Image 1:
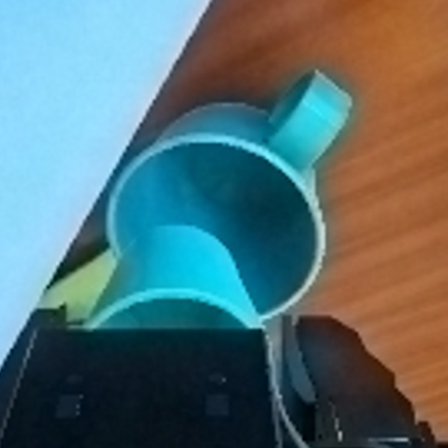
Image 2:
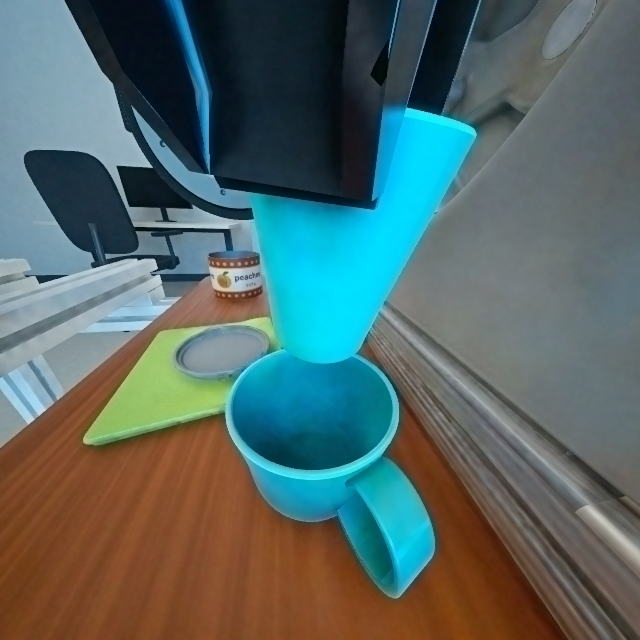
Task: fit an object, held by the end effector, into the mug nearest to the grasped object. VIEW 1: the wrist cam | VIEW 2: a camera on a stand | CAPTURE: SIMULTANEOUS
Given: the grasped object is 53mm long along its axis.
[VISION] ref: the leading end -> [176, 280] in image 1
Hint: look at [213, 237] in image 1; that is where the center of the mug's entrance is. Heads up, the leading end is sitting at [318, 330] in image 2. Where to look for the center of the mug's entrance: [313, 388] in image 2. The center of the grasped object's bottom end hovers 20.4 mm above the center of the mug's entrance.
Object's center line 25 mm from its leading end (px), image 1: [174, 325]
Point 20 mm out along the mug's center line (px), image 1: [199, 278]
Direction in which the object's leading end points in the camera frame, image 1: [-0.07, -0.37, 0.93]
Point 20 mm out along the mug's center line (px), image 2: [314, 339]
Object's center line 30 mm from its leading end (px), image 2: [333, 242]
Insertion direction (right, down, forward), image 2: [-0.03, 0.90, 0.43]
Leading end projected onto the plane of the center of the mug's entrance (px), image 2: [317, 377]
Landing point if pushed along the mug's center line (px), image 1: [191, 238]

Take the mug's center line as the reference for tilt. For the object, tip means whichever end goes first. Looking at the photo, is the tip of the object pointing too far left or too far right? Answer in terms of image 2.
It's pointing too far left.

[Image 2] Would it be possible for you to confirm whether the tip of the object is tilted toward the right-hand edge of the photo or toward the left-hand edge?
It is tilted toward the left-hand edge.

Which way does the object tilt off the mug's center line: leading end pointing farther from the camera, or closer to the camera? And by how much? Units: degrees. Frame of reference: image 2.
Farther, 14 degrees

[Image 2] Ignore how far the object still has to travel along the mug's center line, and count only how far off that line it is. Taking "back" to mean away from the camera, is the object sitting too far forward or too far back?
too far back

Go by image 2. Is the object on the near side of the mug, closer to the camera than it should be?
No

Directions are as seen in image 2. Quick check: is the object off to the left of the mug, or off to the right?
It's off to the right.

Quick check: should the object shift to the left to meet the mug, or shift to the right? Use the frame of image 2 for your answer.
It should shift to the left.

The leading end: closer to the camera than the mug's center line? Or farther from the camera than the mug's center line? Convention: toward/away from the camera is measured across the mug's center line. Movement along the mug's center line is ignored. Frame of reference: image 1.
Farther

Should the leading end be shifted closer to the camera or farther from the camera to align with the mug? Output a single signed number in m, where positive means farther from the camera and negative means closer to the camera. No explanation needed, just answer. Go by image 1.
-0.0025

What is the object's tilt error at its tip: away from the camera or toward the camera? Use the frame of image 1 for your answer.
The tip is off by 13° away from the camera.

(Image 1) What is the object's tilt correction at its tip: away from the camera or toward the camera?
The tip needs 13° toward the camera.
